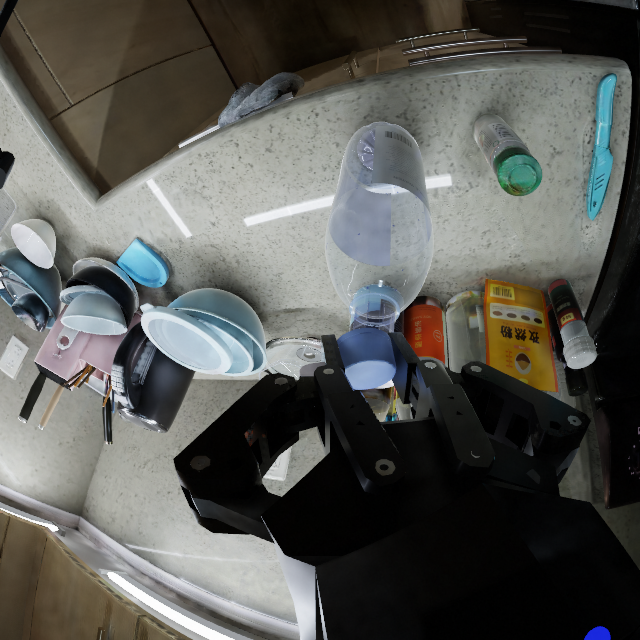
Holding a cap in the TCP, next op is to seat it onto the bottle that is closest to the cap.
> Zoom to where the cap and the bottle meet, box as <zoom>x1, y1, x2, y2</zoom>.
<zoom>290, 280, 400, 390</zoom>
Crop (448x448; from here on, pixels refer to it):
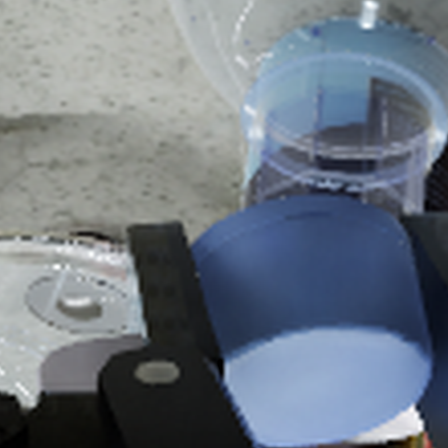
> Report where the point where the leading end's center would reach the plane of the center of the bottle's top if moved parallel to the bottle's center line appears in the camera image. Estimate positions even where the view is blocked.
(304, 181)
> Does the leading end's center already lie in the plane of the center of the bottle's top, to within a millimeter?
no
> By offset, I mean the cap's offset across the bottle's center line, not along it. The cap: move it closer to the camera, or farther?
Farther
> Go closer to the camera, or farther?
Farther.
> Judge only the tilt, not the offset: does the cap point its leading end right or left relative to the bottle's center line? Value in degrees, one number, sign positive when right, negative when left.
-13
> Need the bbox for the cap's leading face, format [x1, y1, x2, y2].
[178, 193, 410, 331]
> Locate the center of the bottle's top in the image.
(336, 222)
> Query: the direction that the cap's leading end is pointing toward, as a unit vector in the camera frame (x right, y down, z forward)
[-0.05, -0.76, 0.65]
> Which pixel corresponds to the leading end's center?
(295, 267)
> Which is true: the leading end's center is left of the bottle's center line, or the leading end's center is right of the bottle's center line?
left
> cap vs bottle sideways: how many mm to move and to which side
4.8 mm, right
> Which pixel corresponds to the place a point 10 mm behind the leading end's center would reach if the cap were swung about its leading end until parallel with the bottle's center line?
(287, 335)
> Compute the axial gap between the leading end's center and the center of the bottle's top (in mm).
13.7
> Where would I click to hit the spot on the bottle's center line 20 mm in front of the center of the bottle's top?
(324, 347)
